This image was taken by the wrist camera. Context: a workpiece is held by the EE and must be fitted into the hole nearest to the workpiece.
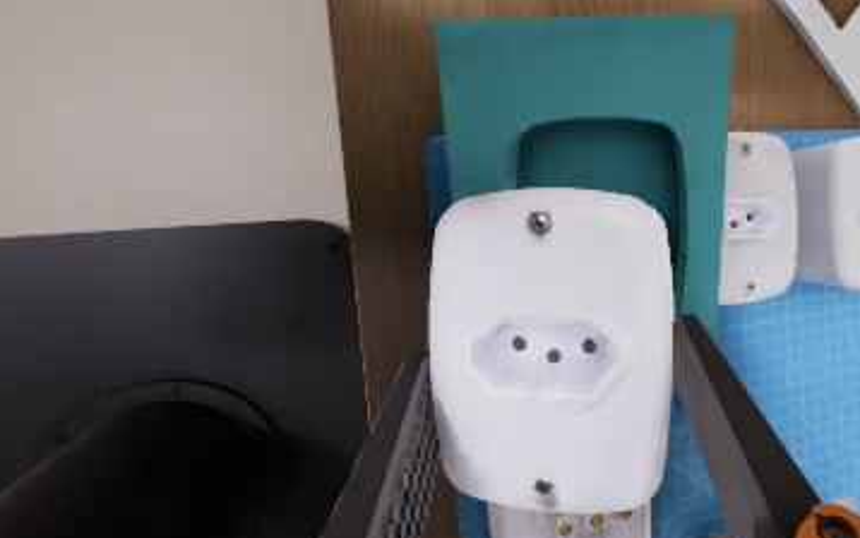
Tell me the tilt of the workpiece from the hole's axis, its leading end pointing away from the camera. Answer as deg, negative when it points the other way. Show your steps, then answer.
Leading end at (581, 318)
30 mm back along its center line: (559, 339)
If it were straight, that would be at (575, 364)
The difference has a component of 20.7 px toward the camera
At about 3.25 px/mm, that's 20.7 / 3.25 = 6.4 mm
Its rear end leans asin(6.4 / 30) = 12° that way, so its leading end points away from the camera
Final answer: 12

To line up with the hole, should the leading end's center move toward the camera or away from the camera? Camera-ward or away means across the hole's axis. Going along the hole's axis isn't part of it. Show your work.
Leading end at (581, 318), hole at (597, 239)
Gap along the axis ≈ 14.6 mm
Pushed straight in, it lands at (584, 300)
Its miss has a component of 62.8 px away from the camera
Scale that way ≈ 2.7 px/mm
Offset = 62.8 / 2.7 = 23.3 mm
Final answer: Toward

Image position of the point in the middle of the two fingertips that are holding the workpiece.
(557, 350)

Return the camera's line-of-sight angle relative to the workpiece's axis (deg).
16°

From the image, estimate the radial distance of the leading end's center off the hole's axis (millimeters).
23.3 mm
